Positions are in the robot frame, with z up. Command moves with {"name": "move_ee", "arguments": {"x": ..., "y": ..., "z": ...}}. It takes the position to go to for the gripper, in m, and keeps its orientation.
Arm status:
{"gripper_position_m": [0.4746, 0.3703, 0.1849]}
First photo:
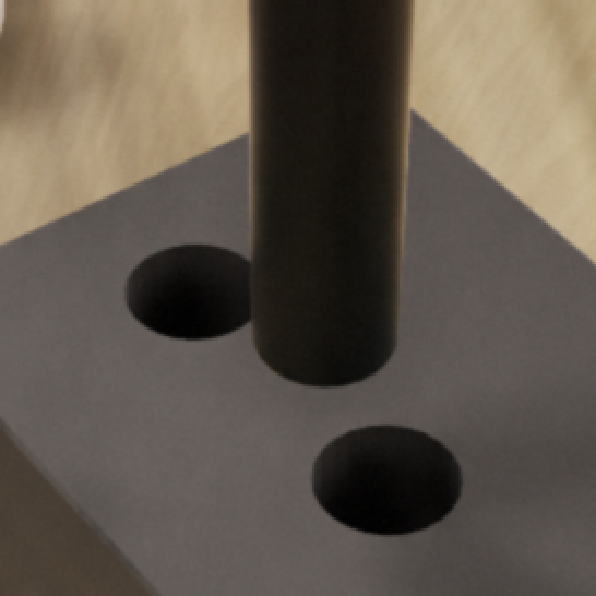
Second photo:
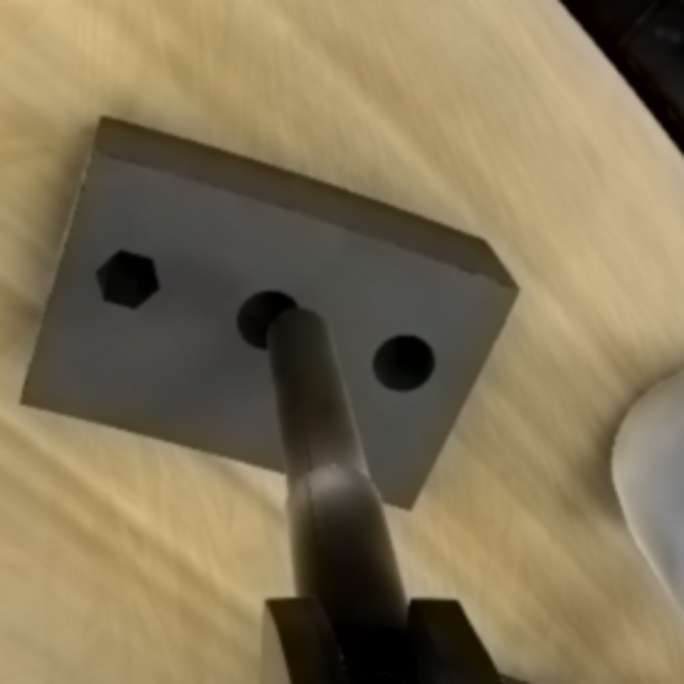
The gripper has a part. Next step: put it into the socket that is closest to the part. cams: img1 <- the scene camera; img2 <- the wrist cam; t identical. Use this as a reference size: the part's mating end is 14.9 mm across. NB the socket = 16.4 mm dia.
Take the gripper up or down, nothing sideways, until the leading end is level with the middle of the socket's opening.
{"name": "move_ee", "arguments": {"x": 0.4746, "y": 0.3703, "z": 0.1620}}
